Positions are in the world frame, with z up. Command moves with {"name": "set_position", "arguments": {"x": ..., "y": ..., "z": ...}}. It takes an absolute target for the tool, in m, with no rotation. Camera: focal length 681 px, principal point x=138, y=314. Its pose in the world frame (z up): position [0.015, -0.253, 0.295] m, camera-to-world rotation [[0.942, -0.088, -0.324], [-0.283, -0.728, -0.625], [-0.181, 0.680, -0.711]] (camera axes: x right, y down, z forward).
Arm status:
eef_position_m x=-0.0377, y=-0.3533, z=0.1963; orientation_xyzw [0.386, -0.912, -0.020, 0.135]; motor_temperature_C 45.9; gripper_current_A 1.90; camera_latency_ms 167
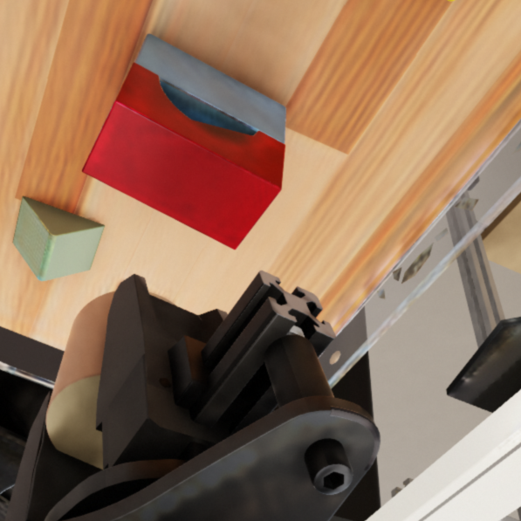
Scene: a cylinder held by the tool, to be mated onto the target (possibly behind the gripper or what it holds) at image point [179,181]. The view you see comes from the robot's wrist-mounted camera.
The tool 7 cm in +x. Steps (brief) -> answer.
Now at x=-0.0377, y=-0.3533, z=0.1963
Move by x=0.0700, y=0.0000, z=0.0000
x: -0.0377 + 0.0700 = 0.0323
y: -0.3533 + 0.0000 = -0.3533
z: 0.1963 + 0.0000 = 0.1963
=> {"name": "set_position", "arguments": {"x": 0.0323, "y": -0.3533, "z": 0.1963}}
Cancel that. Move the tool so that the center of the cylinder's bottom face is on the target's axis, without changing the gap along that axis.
{"name": "set_position", "arguments": {"x": -0.0410, "y": -0.3622, "z": 0.1963}}
